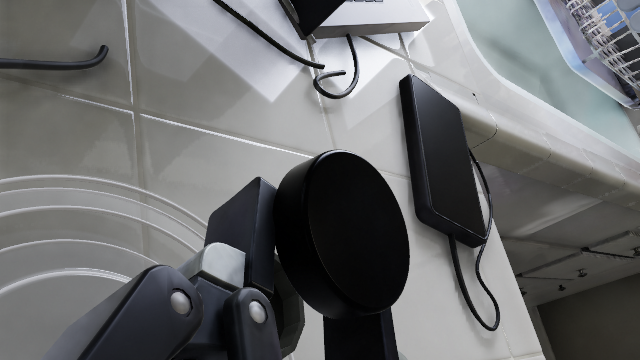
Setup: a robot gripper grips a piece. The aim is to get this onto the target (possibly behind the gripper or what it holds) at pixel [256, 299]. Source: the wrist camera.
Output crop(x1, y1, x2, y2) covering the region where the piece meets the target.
crop(160, 90, 430, 360)
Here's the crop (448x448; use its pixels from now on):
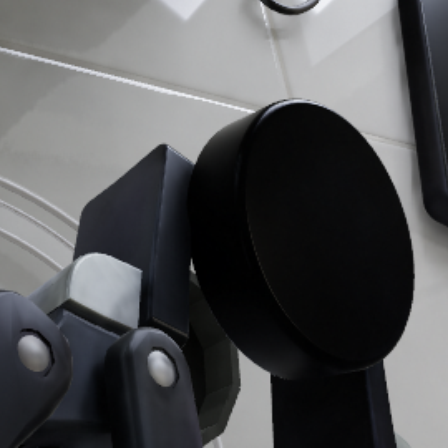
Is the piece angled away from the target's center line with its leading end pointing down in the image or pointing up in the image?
Up
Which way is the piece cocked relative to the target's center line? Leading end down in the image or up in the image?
Up
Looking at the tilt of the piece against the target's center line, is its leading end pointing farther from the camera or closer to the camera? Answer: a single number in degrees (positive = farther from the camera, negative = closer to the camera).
-1
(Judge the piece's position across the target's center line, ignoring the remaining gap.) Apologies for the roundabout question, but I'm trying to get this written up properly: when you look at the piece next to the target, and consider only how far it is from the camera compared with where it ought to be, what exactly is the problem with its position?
It's too far from the camera
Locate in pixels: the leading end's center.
x=283, y=245
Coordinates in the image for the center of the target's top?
x=159, y=347
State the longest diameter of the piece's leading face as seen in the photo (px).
269
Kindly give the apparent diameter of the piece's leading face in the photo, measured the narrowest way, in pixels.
168
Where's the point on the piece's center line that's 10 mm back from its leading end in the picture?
x=328, y=230
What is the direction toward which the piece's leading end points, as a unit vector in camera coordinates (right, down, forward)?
[-0.73, 0.31, 0.61]
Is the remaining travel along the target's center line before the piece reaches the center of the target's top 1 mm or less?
No
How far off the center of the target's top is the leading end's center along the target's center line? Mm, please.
30.7 mm
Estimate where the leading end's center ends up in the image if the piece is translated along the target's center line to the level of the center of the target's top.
x=176, y=304
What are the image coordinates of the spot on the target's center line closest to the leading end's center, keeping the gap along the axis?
x=269, y=290
